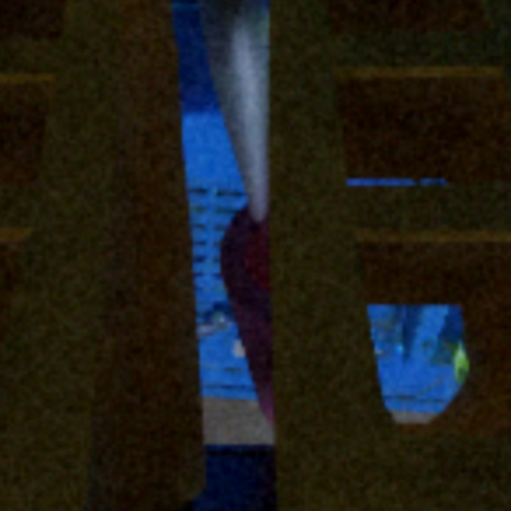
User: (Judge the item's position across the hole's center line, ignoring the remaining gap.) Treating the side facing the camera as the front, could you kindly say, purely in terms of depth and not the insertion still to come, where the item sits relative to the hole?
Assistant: Behind it

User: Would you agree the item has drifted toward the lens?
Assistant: No

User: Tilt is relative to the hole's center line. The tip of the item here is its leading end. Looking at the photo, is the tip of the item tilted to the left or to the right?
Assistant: To the left.

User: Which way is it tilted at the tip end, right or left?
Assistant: left

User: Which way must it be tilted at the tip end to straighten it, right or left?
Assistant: right

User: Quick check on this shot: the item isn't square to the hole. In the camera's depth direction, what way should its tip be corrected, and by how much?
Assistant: Away from the camera, 2°

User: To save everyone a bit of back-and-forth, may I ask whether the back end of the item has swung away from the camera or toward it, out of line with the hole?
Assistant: Away

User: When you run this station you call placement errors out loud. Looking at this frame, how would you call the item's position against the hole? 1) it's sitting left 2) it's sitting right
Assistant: 1
